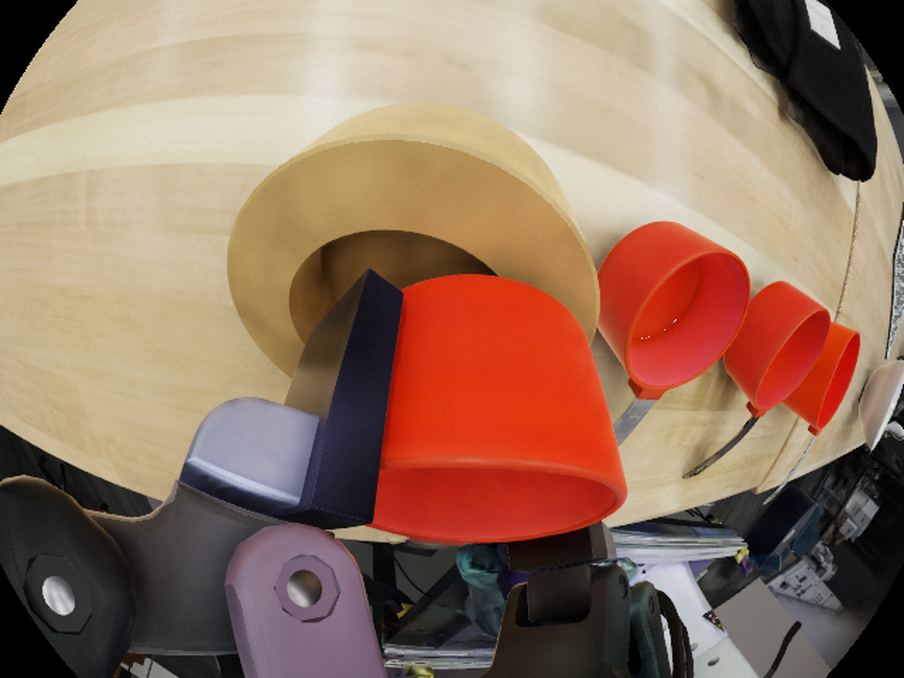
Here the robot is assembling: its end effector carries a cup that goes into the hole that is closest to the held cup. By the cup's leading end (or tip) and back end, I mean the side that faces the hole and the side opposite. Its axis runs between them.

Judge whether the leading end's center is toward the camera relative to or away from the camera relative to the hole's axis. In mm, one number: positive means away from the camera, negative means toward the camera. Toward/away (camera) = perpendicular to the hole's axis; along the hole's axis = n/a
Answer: +2

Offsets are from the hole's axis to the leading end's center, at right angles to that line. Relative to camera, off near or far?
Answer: Far

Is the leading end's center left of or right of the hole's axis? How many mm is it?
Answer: 17 mm right

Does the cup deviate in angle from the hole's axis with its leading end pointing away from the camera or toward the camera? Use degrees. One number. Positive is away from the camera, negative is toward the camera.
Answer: +0.3

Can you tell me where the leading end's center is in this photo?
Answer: [471, 359]

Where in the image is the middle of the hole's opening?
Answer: [400, 333]

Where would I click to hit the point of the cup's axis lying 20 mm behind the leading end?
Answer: [469, 440]

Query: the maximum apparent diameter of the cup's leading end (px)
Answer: 220

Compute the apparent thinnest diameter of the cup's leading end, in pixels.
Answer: 145

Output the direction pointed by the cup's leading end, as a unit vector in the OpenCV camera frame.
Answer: [0.05, -0.74, 0.67]

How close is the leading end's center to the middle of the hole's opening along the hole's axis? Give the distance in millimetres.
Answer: 2 mm

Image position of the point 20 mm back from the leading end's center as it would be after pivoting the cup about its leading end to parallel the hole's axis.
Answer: [467, 440]
